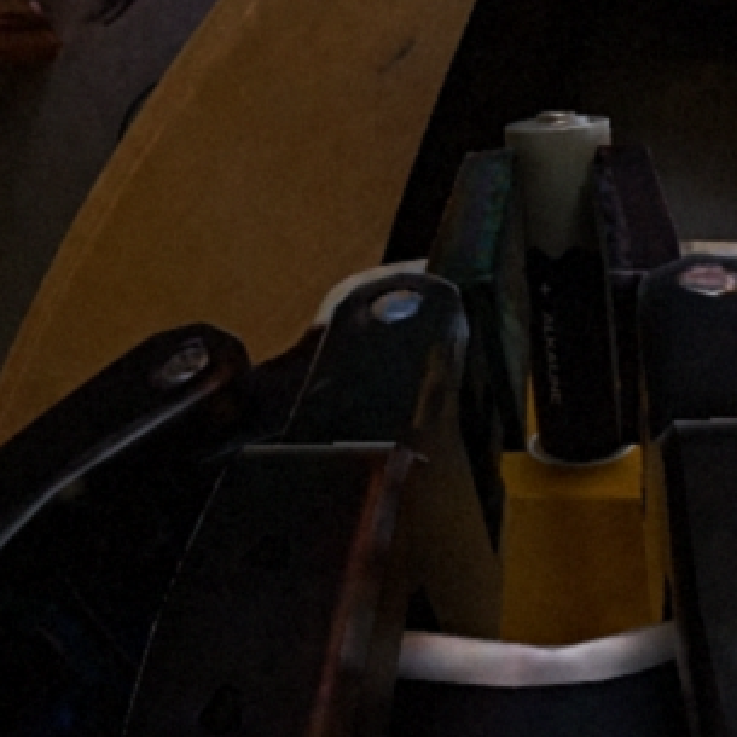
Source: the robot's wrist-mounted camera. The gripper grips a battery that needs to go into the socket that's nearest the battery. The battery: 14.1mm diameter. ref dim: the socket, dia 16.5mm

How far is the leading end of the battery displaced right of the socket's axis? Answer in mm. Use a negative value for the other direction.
0.1
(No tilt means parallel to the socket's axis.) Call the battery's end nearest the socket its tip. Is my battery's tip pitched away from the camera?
Yes.
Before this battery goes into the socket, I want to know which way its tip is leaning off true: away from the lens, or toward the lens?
Away from the lens
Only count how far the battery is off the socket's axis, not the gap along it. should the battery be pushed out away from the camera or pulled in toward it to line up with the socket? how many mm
pushed out away from the camera, 4.9 mm
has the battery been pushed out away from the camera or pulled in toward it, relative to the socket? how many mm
pulled in toward the camera, 4.9 mm
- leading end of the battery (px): (582, 439)
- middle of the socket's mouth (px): (582, 440)
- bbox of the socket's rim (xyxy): [532, 420, 632, 464]
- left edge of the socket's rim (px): (532, 444)
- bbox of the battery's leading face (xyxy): [538, 417, 627, 463]
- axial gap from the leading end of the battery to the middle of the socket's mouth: 2.6 mm
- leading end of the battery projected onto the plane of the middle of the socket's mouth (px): (583, 453)
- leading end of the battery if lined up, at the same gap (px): (581, 426)
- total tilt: 5°
